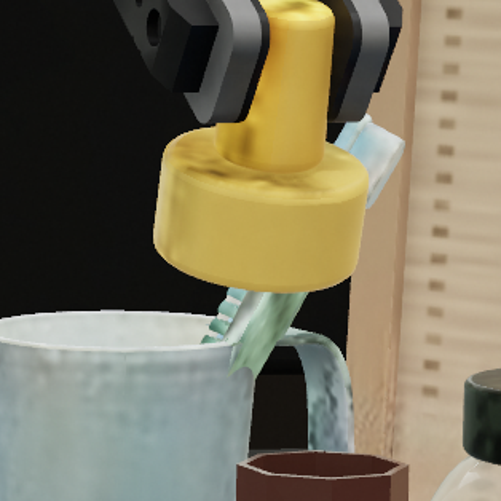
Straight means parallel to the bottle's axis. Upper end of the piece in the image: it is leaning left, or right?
right
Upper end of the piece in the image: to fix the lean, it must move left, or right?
left
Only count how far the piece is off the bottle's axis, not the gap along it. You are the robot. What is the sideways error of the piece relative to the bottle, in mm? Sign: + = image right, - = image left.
-12.6 mm
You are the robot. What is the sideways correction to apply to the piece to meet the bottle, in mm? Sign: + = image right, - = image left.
+12.6 mm
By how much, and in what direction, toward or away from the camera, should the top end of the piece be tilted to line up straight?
14° away from the camera
